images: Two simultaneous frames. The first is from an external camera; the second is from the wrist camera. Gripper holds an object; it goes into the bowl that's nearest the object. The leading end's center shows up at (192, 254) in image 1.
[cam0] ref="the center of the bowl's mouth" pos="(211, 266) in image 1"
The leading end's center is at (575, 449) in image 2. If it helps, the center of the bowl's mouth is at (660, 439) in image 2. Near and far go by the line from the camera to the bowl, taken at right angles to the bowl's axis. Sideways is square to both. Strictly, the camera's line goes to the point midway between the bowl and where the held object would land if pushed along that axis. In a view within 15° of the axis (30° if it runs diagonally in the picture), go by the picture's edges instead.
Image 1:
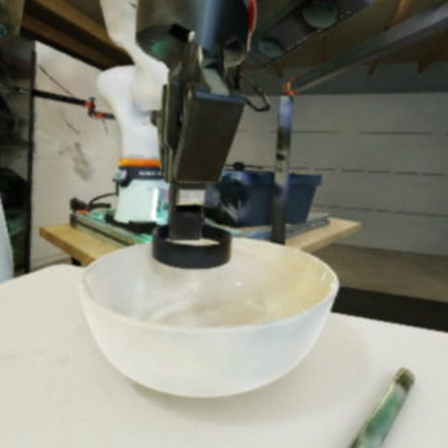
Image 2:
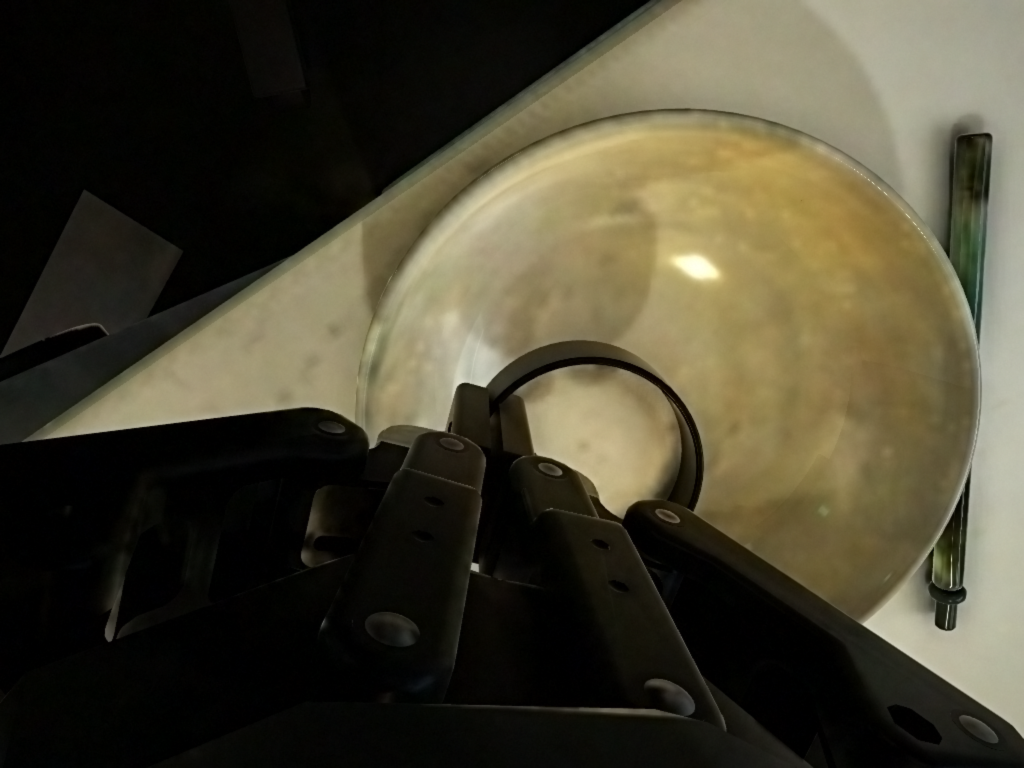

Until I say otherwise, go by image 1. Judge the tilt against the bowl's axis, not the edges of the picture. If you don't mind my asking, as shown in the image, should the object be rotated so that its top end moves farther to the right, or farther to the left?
Its top end should move 3° farther to the left.
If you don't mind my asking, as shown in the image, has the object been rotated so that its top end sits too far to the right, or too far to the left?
Its top end sits 3° too far to the right.
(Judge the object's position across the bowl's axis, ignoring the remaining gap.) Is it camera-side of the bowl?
No.
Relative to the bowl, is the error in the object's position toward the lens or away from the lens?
Away from the lens
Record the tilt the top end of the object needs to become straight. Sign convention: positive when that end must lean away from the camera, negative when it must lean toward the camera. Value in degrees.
3°
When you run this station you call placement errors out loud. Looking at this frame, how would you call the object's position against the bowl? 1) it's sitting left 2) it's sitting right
1
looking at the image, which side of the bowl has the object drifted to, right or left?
left
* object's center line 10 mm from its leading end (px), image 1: (193, 239)
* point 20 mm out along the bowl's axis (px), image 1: (212, 232)
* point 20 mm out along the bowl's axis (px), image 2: (680, 476)
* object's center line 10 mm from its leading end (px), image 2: (582, 466)
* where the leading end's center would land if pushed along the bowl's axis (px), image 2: (574, 446)
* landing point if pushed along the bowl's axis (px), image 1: (191, 257)
